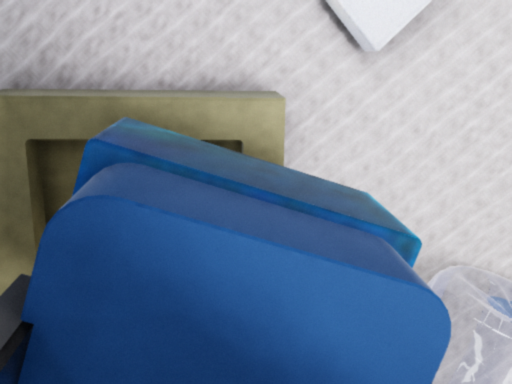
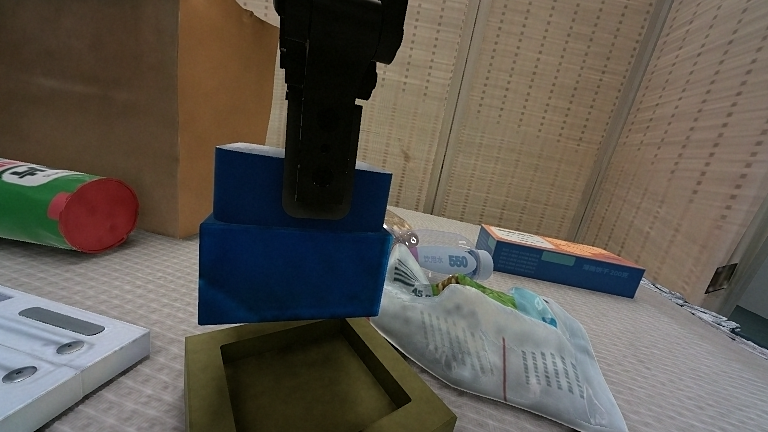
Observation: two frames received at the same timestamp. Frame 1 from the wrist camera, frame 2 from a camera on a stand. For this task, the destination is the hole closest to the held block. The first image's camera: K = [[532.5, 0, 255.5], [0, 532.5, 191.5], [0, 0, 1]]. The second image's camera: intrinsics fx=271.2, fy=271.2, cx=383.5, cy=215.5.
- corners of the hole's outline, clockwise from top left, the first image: (24, 139), (243, 139), (241, 331), (43, 335)
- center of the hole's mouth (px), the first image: (140, 241)
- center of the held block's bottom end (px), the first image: (212, 274)
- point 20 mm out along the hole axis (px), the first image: (129, 265)
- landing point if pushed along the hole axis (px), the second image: (288, 341)

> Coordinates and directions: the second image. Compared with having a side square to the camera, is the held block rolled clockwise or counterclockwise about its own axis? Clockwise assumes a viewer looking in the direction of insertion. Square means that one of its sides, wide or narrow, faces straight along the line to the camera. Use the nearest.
counterclockwise
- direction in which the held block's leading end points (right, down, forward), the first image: [-0.07, -0.24, 0.97]
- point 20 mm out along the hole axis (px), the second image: (318, 334)
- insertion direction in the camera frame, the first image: [-0.07, -0.26, 0.96]
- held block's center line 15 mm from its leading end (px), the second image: (299, 249)

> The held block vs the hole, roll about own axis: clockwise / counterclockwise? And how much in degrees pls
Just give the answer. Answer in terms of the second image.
17.6° clockwise

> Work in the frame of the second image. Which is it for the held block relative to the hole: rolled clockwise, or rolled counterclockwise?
clockwise
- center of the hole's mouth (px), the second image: (312, 372)
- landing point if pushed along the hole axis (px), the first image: (213, 230)

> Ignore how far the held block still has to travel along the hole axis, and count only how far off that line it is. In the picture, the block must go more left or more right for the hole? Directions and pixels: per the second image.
More right

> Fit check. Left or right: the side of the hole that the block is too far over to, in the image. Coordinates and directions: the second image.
Left

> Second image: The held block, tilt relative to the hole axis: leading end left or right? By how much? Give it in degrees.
0.8° right

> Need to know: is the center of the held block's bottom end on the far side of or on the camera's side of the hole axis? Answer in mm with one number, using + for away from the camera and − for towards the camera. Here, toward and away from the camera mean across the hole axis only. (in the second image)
+19.6

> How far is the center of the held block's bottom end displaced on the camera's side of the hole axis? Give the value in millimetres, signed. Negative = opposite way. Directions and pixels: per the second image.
-19.6
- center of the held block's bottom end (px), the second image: (295, 278)
